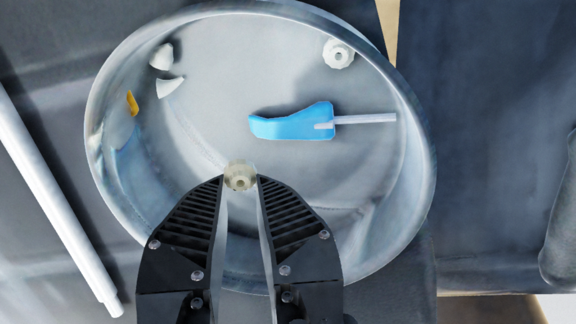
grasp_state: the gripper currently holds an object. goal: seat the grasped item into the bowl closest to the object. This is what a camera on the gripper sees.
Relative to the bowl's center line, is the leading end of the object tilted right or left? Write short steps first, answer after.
Leading end at [240, 171]
10 mm back along its center line: [240, 184]
If it were straight, that would be at [234, 184]
The difference has a component of 5.4 px right
At about 2.4 px/mm, that's 5.4 / 2.4 = 2.3 mm
Its tail end leans asin(2.3 / 10) = 13° that way, so its leading end points left
Final answer: Left
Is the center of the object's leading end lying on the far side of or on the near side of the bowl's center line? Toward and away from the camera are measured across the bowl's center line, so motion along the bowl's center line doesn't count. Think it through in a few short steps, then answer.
Leading end at [240, 171], bowl at [253, 179]
Gap along the axis ≈ 5.1 mm
Pushed straight in, it lands at [242, 164]
Its miss has a component of 10.6 px to the near side
Scale that way ≈ 1.78 px/mm
Offset = 10.6 / 1.78 = 6.0 mm
Final answer: Near side
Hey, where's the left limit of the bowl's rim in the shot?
[92, 123]
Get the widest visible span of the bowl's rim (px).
337
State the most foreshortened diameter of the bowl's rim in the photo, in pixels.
270
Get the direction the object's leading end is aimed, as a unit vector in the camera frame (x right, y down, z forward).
[-0.11, -0.56, 0.82]
